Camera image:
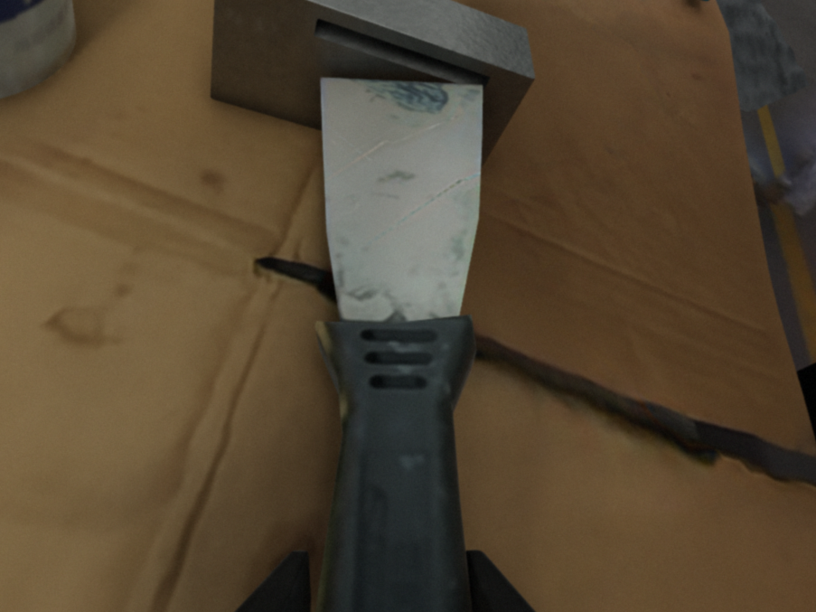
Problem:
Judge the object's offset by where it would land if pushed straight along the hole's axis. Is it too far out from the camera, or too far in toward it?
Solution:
Too far out from the camera, 6.4 mm.

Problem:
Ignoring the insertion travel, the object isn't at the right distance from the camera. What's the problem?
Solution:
It's too far from the camera.

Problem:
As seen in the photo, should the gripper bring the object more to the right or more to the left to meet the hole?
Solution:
It should bring it more to the right.

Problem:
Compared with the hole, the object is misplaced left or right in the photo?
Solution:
Left

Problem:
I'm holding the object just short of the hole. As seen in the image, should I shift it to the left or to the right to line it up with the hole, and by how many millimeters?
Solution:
To the right, 1.0 mm

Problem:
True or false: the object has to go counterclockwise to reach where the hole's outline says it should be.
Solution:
False.

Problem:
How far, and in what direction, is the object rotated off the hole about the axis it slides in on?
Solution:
17 degrees counterclockwise

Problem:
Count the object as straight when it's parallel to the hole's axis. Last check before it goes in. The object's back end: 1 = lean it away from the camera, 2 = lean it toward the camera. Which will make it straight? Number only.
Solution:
1

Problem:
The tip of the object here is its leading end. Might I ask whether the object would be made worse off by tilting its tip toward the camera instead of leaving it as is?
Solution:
No
